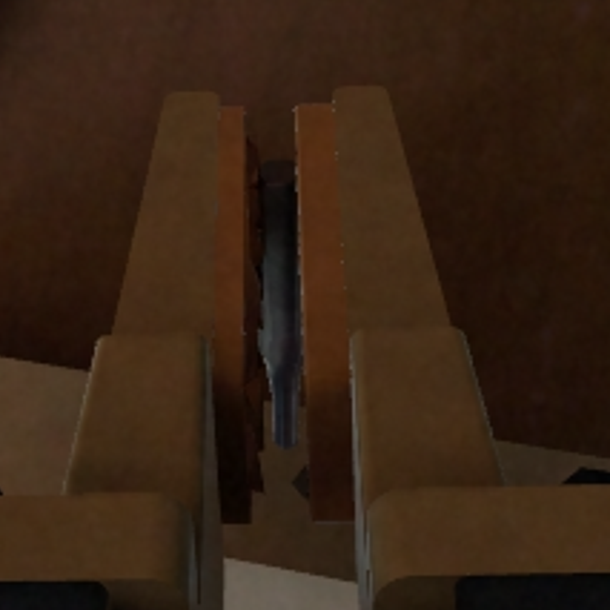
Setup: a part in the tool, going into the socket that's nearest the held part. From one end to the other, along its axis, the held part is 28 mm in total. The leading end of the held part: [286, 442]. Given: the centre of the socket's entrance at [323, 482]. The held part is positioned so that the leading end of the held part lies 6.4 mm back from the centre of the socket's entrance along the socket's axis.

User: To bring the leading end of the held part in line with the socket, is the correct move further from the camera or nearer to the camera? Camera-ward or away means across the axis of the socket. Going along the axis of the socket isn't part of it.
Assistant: further

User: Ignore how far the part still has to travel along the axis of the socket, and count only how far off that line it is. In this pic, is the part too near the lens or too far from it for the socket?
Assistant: Too near

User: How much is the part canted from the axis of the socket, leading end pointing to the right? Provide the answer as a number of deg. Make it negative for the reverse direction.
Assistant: 0

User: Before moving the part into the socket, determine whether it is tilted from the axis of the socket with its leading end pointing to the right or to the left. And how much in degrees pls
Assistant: 0°
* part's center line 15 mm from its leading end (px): [282, 302]
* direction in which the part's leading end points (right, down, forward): [0.06, 0.88, 0.48]
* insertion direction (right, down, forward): [0.07, 0.87, 0.49]
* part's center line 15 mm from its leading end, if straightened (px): [281, 303]
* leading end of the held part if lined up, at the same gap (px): [322, 427]
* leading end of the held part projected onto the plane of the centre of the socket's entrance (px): [288, 498]
